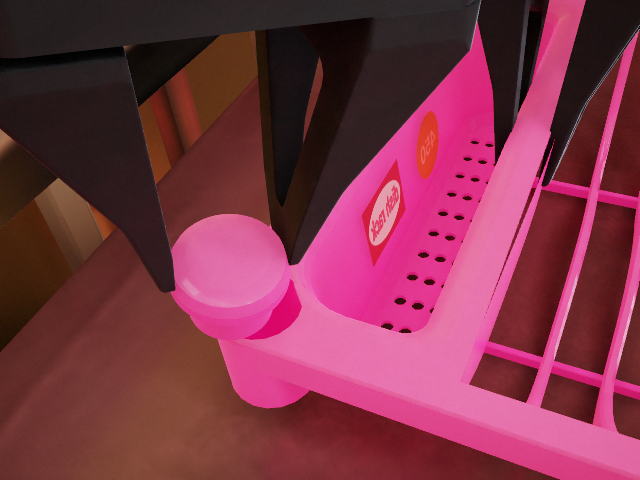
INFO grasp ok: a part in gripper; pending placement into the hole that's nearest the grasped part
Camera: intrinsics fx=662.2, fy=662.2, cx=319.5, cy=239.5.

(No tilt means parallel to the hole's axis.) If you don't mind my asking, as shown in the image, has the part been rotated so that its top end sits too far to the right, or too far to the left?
Its top end sits 7.0° too far to the right.
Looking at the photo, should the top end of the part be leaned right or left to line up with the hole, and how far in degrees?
Left, 7.0°
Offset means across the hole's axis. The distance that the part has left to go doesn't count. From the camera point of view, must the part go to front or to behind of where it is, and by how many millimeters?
To behind, 4.4 mm
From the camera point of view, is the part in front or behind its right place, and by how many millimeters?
In front, 4.4 mm
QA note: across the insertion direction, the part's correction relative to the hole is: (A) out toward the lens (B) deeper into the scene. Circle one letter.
B
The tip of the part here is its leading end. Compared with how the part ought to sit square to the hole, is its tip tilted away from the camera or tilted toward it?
Away from the camera
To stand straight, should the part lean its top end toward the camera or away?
away
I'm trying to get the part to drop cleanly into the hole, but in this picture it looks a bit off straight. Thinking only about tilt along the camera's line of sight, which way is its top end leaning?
Toward the camera
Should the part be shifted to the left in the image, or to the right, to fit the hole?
It should be shifted to the right.
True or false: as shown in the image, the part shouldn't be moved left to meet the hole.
True
